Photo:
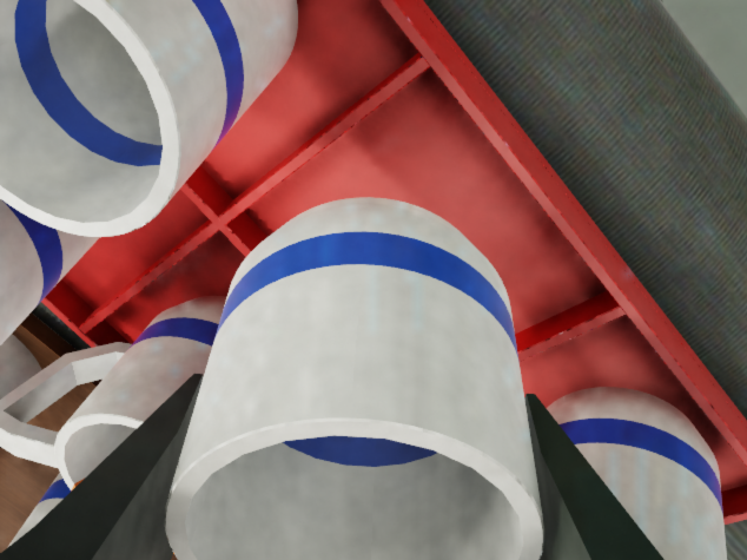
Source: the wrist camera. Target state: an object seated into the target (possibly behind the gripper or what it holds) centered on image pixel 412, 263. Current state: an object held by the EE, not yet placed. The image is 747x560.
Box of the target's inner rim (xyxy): [224, 65, 621, 407]
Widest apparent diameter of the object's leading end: 238 px
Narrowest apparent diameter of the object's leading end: 183 px
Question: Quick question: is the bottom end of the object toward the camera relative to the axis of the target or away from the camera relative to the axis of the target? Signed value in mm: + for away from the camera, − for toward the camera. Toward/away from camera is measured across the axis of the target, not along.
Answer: -17.2
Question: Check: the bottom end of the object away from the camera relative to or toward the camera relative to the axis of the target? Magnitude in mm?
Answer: Toward, 17.2 mm
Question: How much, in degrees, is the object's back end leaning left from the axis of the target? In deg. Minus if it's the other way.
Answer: -14
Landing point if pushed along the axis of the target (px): (416, 203)
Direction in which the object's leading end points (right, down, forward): [0.04, -0.63, 0.78]
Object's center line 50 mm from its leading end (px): (356, 499)
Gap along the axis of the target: 39.3 mm
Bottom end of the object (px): (370, 295)
